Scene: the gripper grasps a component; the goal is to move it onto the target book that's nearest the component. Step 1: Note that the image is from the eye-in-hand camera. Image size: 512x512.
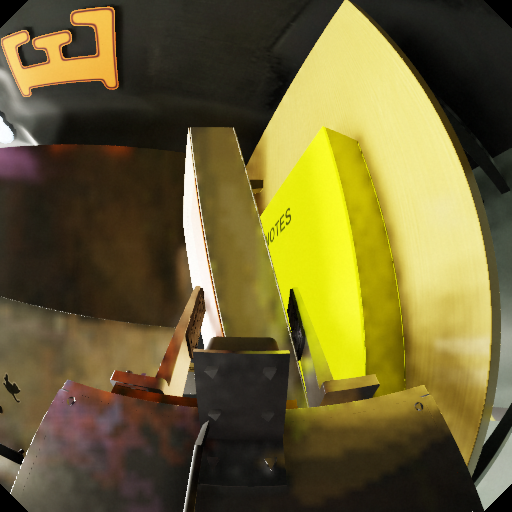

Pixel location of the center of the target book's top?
(290, 287)

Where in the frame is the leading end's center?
(240, 284)

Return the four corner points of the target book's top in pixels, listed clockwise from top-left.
(322, 125), (360, 453), (259, 401), (258, 218)

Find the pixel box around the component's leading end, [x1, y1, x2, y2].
[210, 127, 315, 430]

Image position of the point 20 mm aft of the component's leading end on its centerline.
(220, 287)

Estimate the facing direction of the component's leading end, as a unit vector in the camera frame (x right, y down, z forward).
[0.93, -0.12, 0.34]

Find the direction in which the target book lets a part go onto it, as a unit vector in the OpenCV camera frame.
[0.95, 0.12, 0.29]

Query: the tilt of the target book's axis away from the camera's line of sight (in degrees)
64

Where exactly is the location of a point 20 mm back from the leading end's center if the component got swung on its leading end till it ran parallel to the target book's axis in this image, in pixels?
(220, 282)

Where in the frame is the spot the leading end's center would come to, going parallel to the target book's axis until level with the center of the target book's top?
(277, 287)

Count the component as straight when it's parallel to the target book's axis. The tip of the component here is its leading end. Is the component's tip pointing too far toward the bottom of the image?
No

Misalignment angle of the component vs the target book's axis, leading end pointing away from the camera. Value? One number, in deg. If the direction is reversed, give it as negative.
2

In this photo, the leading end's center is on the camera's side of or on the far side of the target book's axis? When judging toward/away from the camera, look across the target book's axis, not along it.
far side

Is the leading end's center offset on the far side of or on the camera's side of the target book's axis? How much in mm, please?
30 mm to the far side
